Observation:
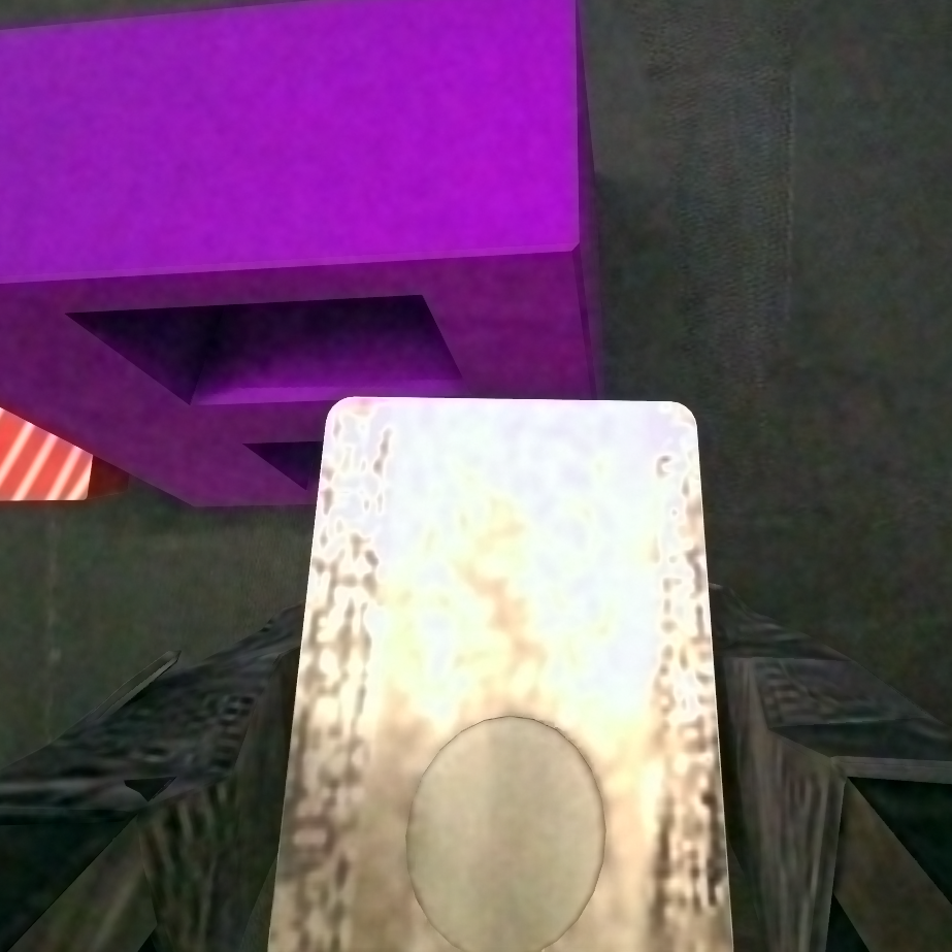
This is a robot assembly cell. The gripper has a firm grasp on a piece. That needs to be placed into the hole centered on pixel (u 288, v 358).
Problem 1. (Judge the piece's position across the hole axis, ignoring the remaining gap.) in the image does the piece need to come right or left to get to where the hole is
left
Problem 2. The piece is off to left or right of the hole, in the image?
Right
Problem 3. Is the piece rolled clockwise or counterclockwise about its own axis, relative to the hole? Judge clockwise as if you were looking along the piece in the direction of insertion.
clockwise
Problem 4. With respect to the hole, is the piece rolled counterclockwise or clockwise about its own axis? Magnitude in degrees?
10° clockwise
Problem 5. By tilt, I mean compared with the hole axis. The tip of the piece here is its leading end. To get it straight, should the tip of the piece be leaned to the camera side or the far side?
Lean it 15° to the far side.
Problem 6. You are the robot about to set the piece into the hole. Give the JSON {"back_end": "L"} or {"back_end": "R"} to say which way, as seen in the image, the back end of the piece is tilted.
{"back_end": "R"}
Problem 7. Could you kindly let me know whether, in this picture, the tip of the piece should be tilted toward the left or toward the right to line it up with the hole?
The tip should be tilted toward the right.
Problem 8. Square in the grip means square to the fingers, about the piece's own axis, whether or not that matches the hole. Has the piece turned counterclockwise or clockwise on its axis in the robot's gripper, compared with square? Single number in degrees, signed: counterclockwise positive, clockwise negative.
-1
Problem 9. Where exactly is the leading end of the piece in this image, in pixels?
[514, 414]
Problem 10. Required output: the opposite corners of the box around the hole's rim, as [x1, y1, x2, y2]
[63, 294, 471, 405]
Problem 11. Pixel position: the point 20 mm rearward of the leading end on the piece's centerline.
[509, 607]
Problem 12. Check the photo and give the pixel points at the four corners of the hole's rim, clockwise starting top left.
[63, 313], [422, 294], [471, 395], [189, 405]
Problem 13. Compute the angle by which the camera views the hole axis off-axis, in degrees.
64
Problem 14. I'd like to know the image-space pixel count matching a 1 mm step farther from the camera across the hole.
4.1
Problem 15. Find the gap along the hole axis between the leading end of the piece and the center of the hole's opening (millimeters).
4.4
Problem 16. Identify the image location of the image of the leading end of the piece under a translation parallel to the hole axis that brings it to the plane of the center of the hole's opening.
[516, 380]
